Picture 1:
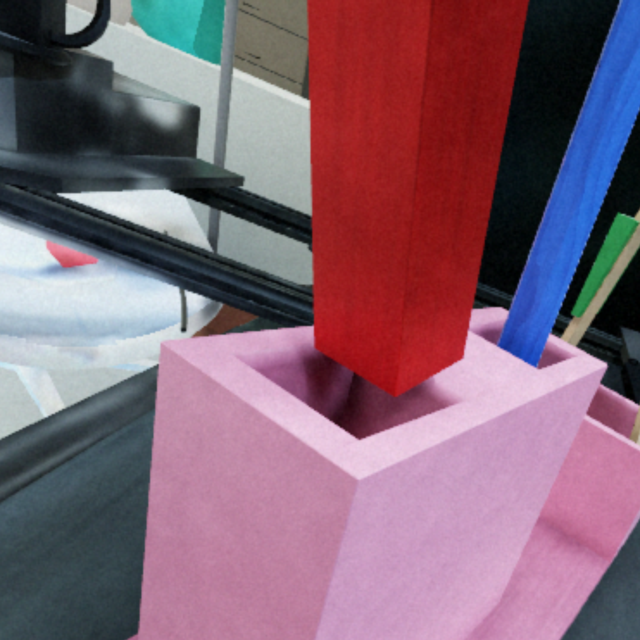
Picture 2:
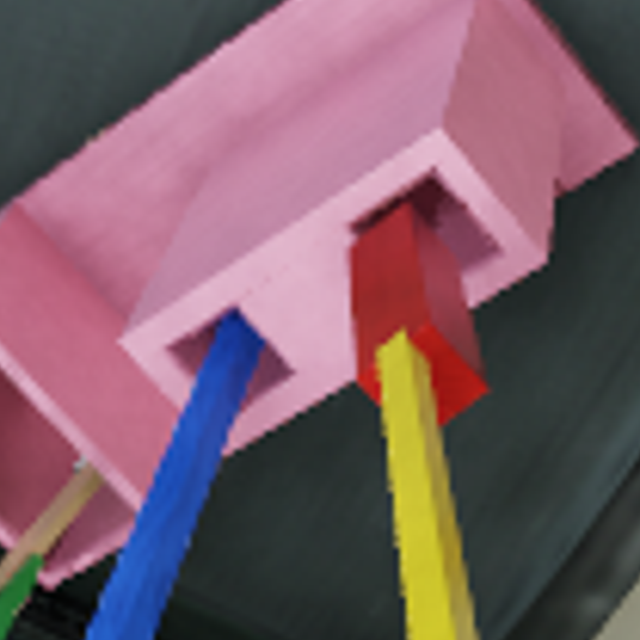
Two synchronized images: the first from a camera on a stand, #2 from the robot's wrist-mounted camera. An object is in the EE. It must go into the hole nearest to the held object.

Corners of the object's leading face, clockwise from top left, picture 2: [345, 248], [407, 200], [457, 258], [395, 305]
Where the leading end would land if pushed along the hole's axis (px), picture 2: [404, 242]
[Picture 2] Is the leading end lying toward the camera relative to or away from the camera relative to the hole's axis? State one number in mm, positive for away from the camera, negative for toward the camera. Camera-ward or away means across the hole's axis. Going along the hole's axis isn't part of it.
1.4
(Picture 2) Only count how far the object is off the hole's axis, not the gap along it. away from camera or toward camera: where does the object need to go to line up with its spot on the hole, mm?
toward camera, 1.4 mm
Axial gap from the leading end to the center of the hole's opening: 4.6 mm
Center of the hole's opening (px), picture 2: [423, 240]
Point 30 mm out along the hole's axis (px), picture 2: [403, 320]
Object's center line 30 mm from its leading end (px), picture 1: [411, 135]
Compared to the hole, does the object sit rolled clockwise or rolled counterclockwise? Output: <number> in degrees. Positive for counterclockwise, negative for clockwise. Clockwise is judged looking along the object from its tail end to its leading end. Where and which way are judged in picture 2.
1
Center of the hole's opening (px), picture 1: [360, 379]
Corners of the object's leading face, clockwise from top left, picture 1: [312, 348], [390, 317], [464, 359], [395, 399]
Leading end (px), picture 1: [392, 354]
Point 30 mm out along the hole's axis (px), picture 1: [412, 169]
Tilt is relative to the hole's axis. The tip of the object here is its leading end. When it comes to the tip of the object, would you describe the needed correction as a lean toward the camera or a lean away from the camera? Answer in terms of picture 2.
Toward
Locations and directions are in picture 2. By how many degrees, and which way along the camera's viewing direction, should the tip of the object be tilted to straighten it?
11° toward the camera
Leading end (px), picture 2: [401, 253]
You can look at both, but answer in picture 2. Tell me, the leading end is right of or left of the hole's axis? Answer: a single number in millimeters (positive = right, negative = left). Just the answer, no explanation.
-3.4
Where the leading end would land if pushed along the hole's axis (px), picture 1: [385, 381]
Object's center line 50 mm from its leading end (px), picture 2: [418, 359]
